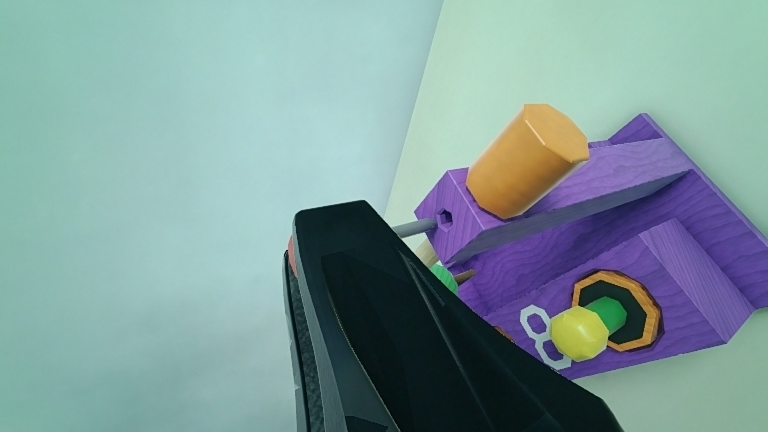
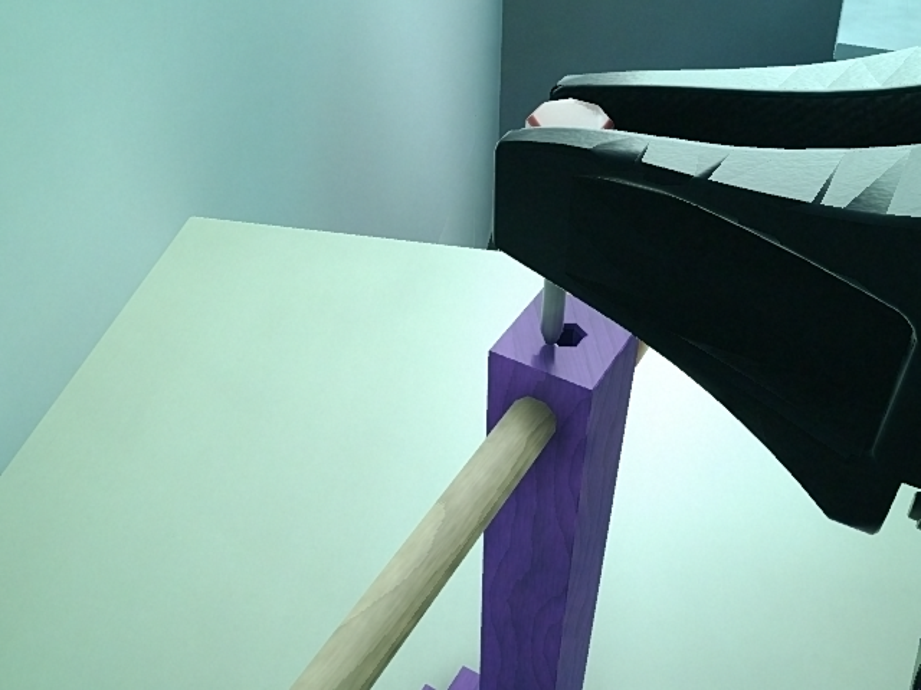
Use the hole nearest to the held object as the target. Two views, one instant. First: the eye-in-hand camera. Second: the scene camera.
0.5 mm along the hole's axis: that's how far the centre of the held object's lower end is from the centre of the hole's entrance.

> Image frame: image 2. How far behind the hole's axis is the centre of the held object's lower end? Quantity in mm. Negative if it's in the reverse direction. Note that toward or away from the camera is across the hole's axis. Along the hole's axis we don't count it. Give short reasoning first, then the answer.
Image 2: leading end at (550, 342), hole at (566, 334)
Image 1: leading end at (434, 222), hole at (444, 220)
Let g be the gap along the axis, d the offset away from image 2's camera, and s the offset to the right in image 2
s ≈ -3.0 mm
In image 2 it looks -1.7 mm out along the axis: 0.76 g + 0.65 d + 0.01 s = -1.7
In image 1 it looks 3.3 mm out along the axis: 0.75 g - 0.46 d - 0.47 s = 3.3
Solving: g = 0.5 mm, d = -3.2 mm
Final answer: -3.2
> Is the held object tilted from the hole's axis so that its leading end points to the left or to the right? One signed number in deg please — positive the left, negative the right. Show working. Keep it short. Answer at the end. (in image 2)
Leading end at (550, 342)
30 mm back along its center line: (562, 211)
If it were straight, that would be at (561, 210)
The difference has a component of 1.0 px to the right
At about 5.86 px/mm, that's 1.0 / 5.86 = 0.2 mm
Its rear end leans asin(0.2 / 30) = 0° that way
Final answer: 0
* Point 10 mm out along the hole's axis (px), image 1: (420, 226)
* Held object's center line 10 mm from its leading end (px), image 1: (411, 229)
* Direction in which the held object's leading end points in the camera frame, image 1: [0.83, -0.19, 0.53]
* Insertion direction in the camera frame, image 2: [0.00, 0.75, 0.66]
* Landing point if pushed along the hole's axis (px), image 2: (550, 344)
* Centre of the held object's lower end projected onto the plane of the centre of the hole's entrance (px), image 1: (435, 222)
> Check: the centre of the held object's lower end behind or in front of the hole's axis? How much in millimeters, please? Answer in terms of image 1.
Behind, 4.4 mm
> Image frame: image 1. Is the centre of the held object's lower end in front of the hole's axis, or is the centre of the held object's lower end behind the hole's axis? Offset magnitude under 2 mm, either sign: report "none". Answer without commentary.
Behind
